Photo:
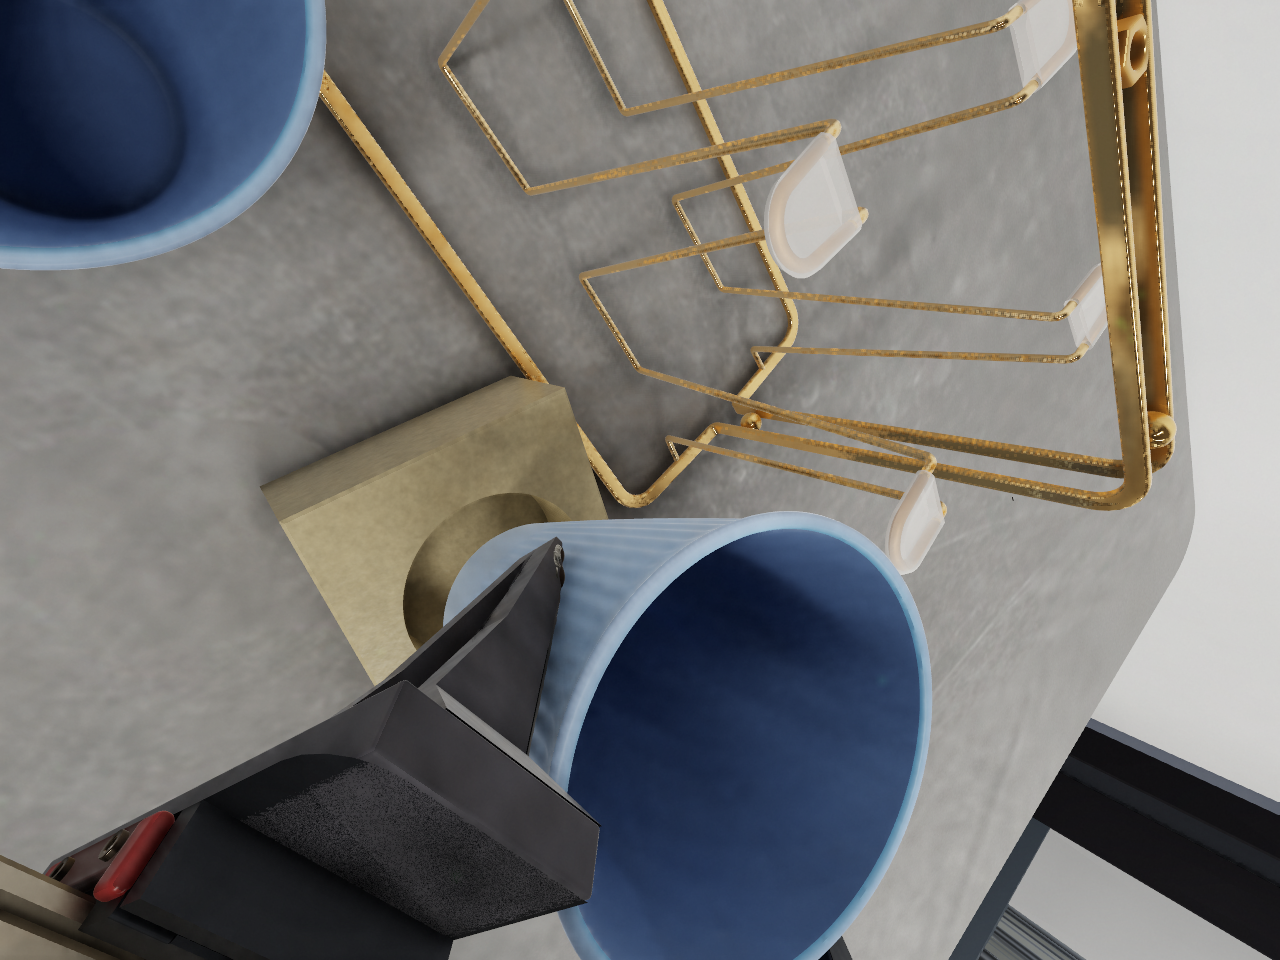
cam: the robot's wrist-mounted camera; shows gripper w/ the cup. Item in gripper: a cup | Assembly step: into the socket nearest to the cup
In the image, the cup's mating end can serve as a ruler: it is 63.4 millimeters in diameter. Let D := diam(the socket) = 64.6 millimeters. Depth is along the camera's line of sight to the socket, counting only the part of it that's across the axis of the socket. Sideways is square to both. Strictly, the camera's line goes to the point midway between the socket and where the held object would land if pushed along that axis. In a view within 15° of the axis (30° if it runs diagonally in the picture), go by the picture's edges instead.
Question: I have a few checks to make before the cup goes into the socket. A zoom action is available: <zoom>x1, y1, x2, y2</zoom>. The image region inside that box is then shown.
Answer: <zoom>140, 250, 850, 960</zoom>
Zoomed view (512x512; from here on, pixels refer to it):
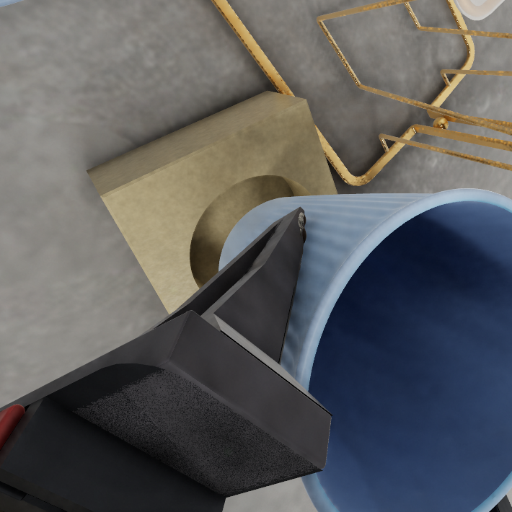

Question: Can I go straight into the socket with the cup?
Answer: No. Swing the cup's rear end 4.0° toward the bottom of the picture and 9.2° further from the camera, pivoting on its leading end. Shift the cup 1.5 mm nearer to the camera. Then guide it straight in.

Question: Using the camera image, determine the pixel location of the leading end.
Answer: [284, 262]

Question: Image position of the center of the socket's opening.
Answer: [261, 243]

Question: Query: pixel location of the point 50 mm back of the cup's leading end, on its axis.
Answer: [342, 297]

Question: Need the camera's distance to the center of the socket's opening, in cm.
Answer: 22.8 cm

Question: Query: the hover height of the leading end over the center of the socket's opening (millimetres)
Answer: 21.2 mm

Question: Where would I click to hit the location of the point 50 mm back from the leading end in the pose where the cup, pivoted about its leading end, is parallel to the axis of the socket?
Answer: [350, 317]

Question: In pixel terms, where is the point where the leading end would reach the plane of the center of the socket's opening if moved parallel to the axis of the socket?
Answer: [264, 245]

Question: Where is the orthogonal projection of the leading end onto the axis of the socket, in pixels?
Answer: [282, 261]
